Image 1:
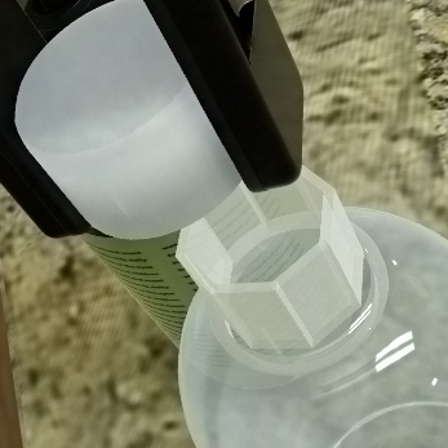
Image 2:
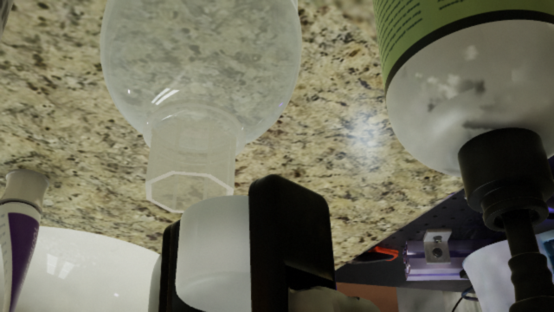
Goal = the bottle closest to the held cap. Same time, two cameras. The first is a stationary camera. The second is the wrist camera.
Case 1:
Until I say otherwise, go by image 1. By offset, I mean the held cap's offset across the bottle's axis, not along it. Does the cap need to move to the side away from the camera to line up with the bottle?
No
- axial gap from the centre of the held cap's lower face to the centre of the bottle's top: 8.5 mm
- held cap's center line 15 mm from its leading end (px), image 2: (237, 281)
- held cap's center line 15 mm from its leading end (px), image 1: (115, 85)
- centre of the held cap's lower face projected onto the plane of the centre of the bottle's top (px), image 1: (187, 190)

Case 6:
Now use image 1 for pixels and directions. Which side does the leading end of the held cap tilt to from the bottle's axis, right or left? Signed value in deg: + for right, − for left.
0
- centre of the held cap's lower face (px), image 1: (164, 155)
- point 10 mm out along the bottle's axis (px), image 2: (185, 229)
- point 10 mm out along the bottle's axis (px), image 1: (226, 179)
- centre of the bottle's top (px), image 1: (253, 223)
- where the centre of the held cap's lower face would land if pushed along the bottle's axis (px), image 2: (241, 192)
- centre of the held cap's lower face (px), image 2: (239, 223)
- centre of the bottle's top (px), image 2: (189, 194)
